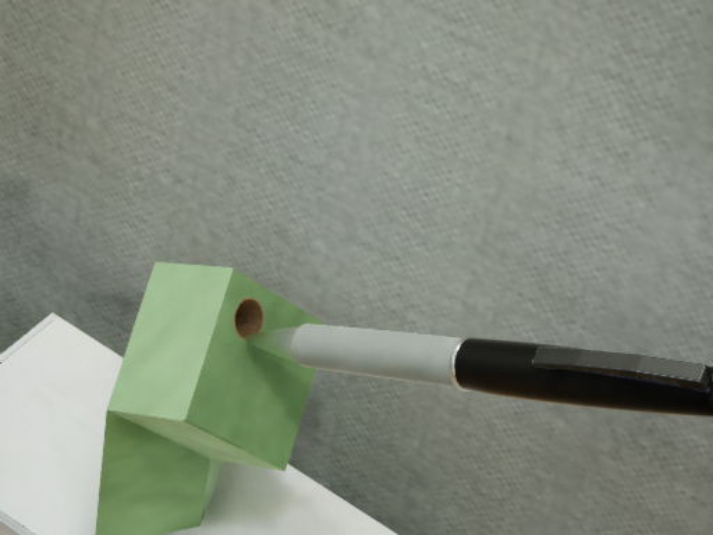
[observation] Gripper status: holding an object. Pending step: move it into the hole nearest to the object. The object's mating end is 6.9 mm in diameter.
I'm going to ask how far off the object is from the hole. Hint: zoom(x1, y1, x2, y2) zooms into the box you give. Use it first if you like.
zoom(200, 280, 340, 420)
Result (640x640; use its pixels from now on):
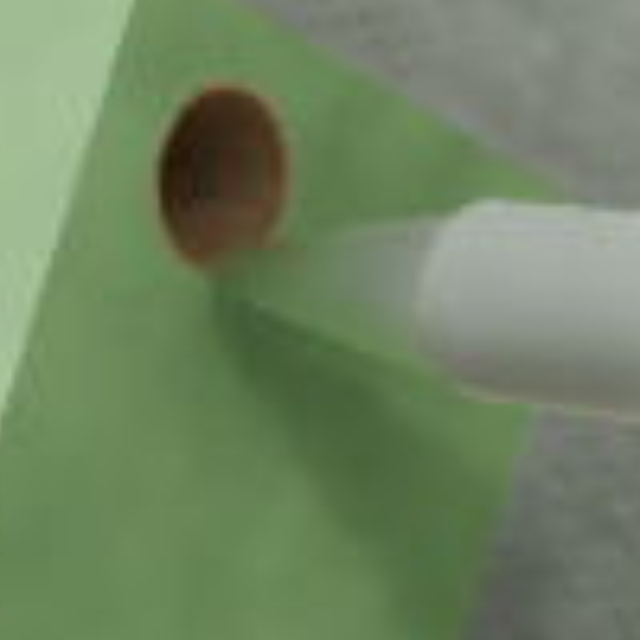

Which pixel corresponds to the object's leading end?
(221, 269)

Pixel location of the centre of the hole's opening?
(221, 179)

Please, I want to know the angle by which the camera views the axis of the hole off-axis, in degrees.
47

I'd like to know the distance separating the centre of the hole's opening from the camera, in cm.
47.6 cm

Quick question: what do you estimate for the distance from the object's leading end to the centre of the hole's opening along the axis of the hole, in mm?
3

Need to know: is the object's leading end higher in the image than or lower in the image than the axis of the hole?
lower

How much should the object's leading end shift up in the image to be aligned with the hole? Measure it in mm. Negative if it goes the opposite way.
5

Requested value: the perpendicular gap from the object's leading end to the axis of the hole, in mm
5
